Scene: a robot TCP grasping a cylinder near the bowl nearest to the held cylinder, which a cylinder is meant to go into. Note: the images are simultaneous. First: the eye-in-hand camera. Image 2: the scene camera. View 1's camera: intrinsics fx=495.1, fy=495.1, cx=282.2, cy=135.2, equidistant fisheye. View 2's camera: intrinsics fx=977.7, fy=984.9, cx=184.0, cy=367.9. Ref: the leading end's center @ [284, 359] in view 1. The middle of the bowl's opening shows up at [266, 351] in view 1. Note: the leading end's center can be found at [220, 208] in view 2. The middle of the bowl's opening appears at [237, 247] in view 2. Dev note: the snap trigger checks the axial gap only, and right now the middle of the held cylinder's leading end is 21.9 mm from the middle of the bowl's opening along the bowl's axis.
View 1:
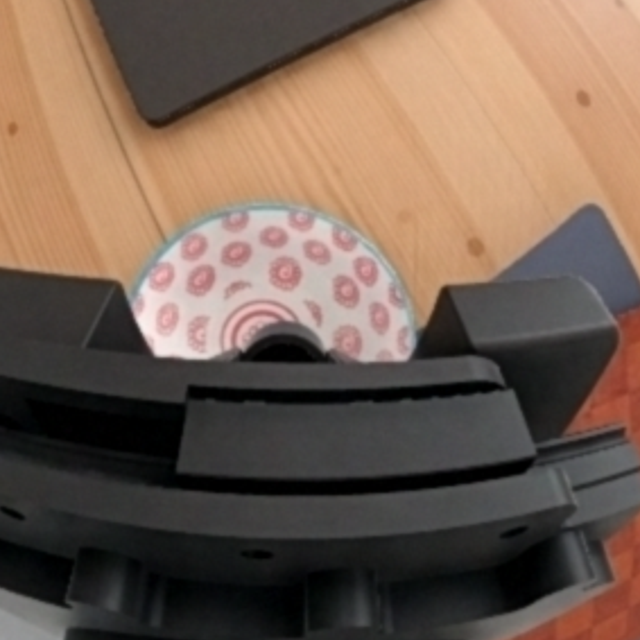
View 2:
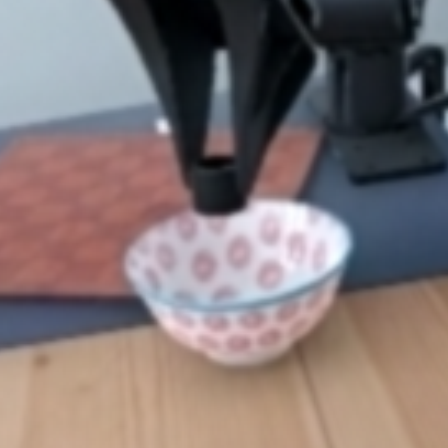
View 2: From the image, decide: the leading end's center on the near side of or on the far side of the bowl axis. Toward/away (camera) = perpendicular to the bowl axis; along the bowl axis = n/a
far side
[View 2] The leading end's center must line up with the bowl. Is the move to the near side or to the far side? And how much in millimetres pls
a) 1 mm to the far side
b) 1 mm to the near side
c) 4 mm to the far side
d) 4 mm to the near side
d
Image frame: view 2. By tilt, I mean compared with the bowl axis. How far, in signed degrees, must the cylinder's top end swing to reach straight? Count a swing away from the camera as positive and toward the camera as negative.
-6°
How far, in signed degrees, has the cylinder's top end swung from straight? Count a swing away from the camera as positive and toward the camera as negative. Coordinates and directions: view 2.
+6°
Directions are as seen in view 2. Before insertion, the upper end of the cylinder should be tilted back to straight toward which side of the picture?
Left
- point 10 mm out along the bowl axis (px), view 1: [265, 354]
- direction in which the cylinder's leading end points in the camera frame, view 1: [0.02, 0.20, 0.98]
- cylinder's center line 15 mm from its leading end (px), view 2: [218, 180]
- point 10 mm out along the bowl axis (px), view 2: [235, 230]
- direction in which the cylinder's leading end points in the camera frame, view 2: [0.08, 0.88, 0.46]
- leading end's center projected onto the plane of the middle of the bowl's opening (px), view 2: [225, 246]
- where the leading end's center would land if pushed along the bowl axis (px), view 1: [285, 352]
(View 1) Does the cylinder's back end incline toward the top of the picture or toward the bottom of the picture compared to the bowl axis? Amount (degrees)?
7 degrees down
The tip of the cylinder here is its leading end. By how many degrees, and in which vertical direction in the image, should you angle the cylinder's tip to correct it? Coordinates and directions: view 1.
7° down
